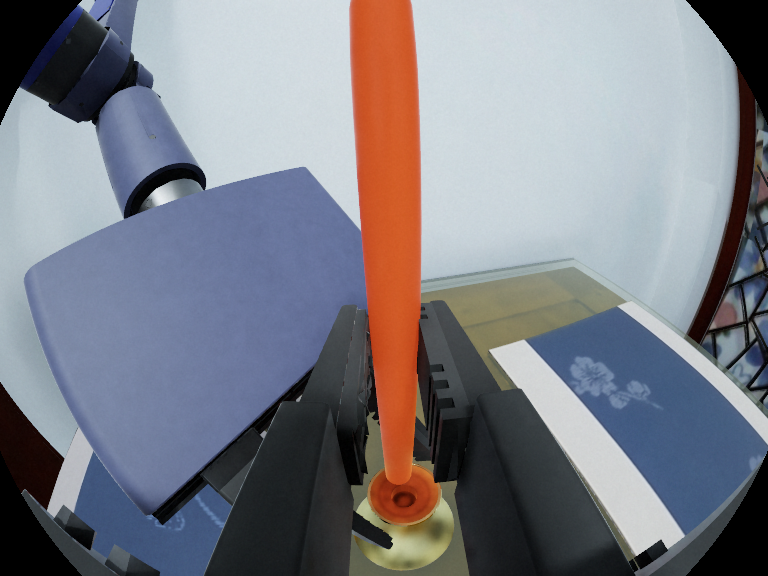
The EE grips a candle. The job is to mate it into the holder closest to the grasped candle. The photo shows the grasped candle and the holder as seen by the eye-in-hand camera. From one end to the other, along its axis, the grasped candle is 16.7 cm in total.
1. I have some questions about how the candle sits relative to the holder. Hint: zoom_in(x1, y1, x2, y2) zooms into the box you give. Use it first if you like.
zoom_in(350, 430, 470, 550)
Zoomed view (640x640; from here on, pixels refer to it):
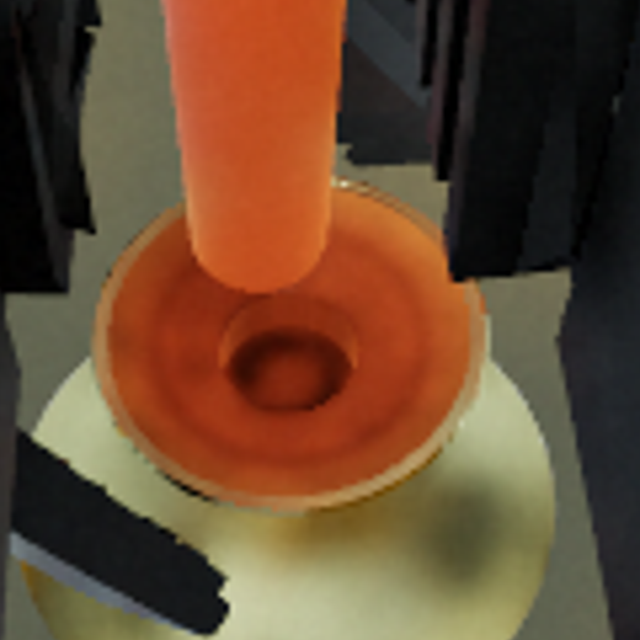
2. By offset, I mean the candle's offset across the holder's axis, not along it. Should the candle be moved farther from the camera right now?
No
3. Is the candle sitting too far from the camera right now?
Yes
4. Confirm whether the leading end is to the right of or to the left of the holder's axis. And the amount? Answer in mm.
Left, 3 mm
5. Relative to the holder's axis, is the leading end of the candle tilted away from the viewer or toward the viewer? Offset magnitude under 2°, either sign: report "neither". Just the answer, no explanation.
Away
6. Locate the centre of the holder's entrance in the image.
(289, 334)
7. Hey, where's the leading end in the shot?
(259, 235)
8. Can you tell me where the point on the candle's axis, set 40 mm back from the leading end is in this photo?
(254, 29)
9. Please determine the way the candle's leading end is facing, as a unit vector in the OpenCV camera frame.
[0.05, 0.84, 0.54]
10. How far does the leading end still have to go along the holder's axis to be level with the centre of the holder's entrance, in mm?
9 mm
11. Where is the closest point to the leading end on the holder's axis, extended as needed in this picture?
(290, 300)
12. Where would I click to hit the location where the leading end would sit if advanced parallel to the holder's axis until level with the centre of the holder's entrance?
(260, 271)
